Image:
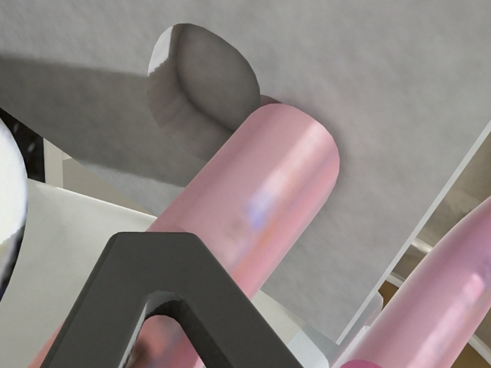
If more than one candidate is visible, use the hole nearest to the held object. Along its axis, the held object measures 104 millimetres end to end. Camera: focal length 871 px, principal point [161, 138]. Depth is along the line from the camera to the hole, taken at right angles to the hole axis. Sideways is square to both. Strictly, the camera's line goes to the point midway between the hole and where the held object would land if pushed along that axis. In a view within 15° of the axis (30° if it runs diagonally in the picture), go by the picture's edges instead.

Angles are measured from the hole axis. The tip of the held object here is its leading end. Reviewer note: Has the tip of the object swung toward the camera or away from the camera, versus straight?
The tip has swung 6° away from the camera.
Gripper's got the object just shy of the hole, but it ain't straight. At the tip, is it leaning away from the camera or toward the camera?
Away
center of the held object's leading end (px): [280, 169]
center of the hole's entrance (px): [200, 97]
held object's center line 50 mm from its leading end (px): [142, 334]
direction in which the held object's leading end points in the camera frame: [0.56, -0.54, 0.63]
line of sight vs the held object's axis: 47 degrees
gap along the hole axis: 4 mm
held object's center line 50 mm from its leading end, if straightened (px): [134, 344]
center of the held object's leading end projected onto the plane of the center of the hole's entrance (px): [288, 158]
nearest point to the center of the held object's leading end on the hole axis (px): [190, 107]
